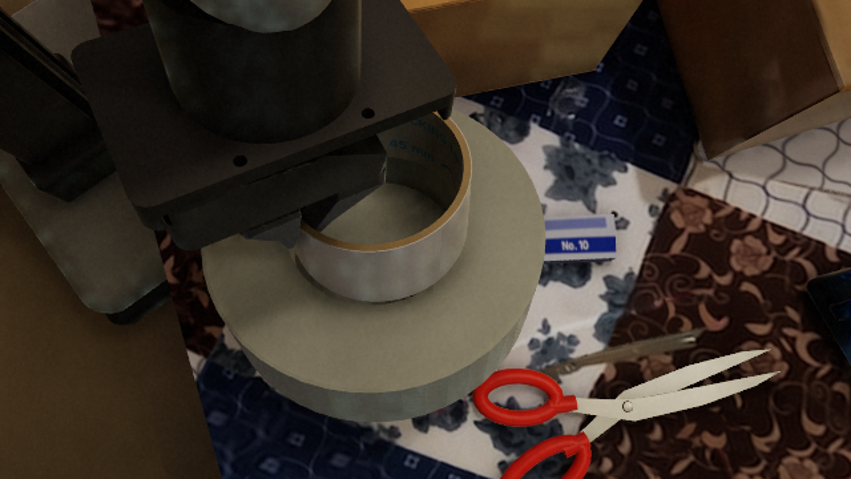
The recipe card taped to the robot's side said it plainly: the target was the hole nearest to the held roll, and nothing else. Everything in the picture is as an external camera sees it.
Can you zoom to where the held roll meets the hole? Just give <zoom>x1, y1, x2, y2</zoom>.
<zoom>200, 80, 520, 400</zoom>
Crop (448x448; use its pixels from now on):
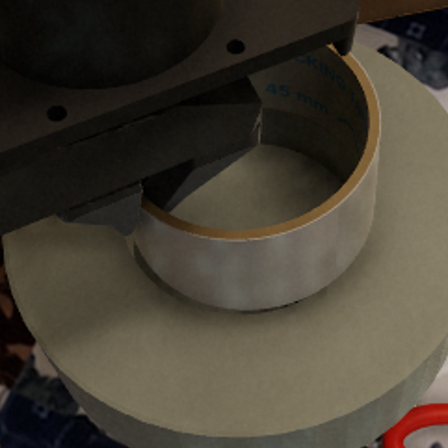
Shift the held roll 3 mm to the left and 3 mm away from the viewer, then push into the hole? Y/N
Yes. It's already straight, so go ahead.
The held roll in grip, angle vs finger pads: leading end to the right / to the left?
Right
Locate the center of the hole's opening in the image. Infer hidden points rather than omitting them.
(244, 202)
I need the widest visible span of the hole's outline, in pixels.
245
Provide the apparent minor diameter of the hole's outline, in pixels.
209
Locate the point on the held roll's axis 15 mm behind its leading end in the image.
(249, 174)
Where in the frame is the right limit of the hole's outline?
(365, 189)
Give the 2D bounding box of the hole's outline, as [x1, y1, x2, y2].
[121, 104, 366, 313]
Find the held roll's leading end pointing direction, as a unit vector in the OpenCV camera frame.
[0.01, 0.50, 0.86]
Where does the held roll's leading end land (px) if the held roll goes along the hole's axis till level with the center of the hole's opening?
(253, 209)
